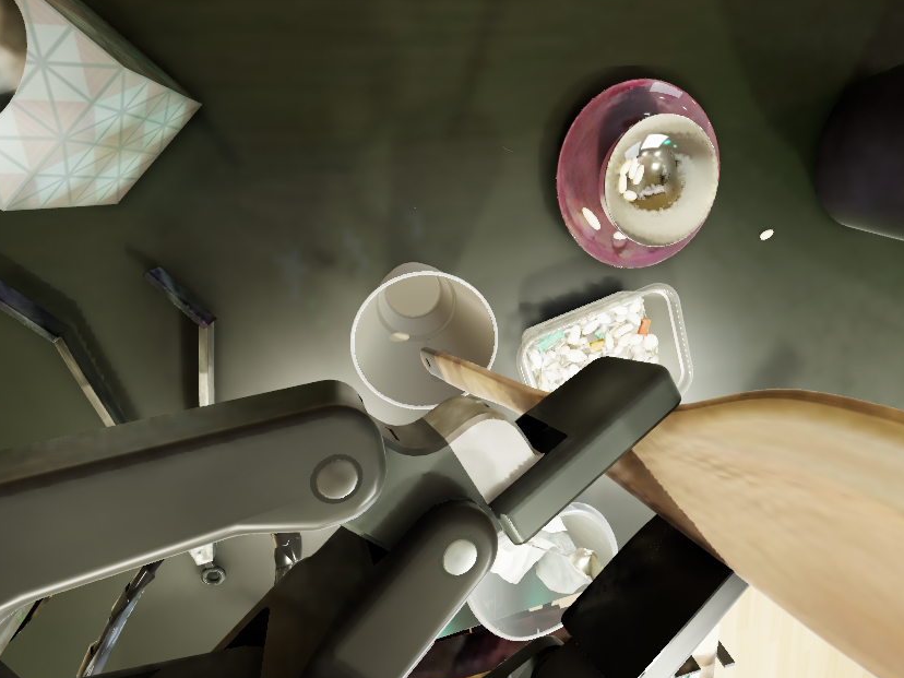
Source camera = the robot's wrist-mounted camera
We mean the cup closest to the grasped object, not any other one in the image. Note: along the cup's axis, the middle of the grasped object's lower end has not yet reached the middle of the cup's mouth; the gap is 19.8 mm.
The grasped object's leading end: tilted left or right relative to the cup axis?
Left
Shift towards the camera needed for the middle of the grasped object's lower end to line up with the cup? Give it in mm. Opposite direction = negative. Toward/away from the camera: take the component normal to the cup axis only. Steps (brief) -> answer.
Leading end at (427, 360), cup at (427, 343)
Gap along the axis ≈ 19.8 mm
Pushed straight in, it lands at (424, 350)
Its miss has a component of 6.0 px farther from the camera
Scale that way ≈ 1.41 px/mm
Offset = 6.0 / 1.41 = 4.3 mm
=> 4.3
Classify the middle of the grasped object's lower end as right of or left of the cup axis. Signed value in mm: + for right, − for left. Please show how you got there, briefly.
Leading end at (427, 360), cup at (427, 343)
Gap along the axis ≈ 19.8 mm
Pushed straight in, it lands at (424, 350)
Its miss has a component of 4.4 px left
Scale that way ≈ 1.52 px/mm
Offset = 4.4 / 1.52 = 2.9 mm
=> -2.9
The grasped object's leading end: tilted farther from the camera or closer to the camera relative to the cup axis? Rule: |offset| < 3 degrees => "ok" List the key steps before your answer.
Leading end at (427, 360)
50 mm back along its center line: (448, 370)
If it were straight, that would be at (435, 393)
The difference has a component of 17.1 px closer to the camera
At about 1.72 px/mm, that's 17.1 / 1.72 = 9.9 mm
Its rear end leans asin(9.9 / 50) = 11° that way, so its leading end points farther from the camera
=> Farther
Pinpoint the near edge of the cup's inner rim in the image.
(409, 276)
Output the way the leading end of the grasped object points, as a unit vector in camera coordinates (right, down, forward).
[-0.39, -0.03, 0.92]
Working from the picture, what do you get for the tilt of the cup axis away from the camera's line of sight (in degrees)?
19 degrees
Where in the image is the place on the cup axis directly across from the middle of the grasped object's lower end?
(430, 353)
